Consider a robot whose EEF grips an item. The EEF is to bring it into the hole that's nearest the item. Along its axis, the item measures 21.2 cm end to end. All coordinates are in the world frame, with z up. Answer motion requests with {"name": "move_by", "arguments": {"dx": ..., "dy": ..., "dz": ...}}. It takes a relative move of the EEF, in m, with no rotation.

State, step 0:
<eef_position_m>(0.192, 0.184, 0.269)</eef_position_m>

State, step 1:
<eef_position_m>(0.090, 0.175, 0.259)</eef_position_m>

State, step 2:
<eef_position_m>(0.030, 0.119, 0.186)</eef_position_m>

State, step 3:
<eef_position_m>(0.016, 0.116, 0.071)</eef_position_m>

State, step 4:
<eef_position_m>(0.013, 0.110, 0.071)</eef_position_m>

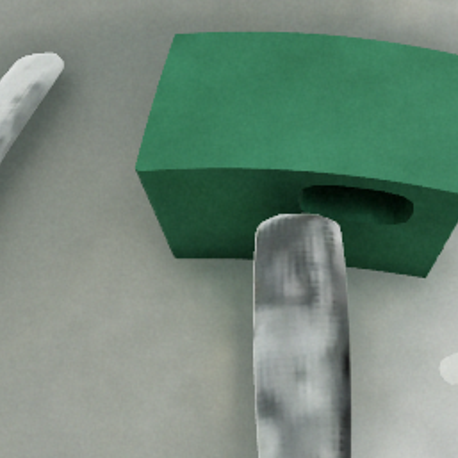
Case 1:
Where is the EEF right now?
(0.013, 0.110, 0.071)
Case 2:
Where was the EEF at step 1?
(0.090, 0.175, 0.259)
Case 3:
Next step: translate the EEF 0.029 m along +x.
{"name": "move_by", "arguments": {"dx": 0.029, "dy": 0.000, "dz": 0.000}}
